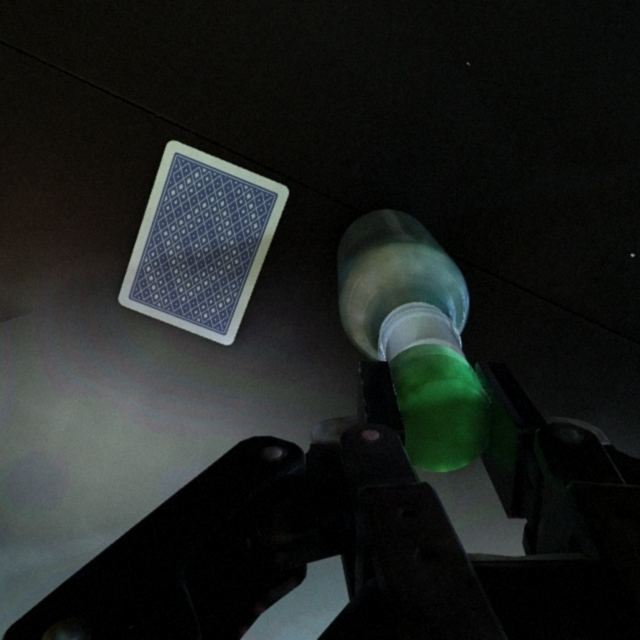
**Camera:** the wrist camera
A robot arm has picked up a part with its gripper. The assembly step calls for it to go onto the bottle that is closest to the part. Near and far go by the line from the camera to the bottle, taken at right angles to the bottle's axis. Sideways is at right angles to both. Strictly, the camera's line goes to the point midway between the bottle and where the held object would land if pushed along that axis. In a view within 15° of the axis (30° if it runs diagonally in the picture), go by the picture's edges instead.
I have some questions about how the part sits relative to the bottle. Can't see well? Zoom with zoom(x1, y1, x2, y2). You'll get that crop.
zoom(340, 290, 490, 440)
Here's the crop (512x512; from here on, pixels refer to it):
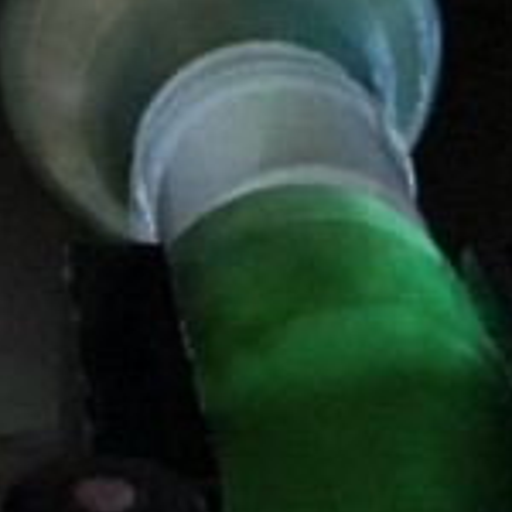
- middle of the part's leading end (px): [295, 330]
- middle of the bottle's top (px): [307, 291]
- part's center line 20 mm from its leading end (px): [341, 453]
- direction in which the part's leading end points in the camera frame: [-0.01, -0.33, 0.94]
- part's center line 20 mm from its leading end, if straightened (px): [333, 443]
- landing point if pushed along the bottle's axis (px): [293, 325]
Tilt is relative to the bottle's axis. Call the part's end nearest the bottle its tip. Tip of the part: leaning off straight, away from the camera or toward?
Toward
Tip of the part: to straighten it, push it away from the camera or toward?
Away
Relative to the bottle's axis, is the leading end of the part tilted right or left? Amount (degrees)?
left, 1 degree
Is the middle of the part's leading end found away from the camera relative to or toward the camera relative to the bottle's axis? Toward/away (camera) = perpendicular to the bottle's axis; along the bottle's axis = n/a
away
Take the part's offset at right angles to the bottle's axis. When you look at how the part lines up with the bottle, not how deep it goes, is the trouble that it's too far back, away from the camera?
Yes
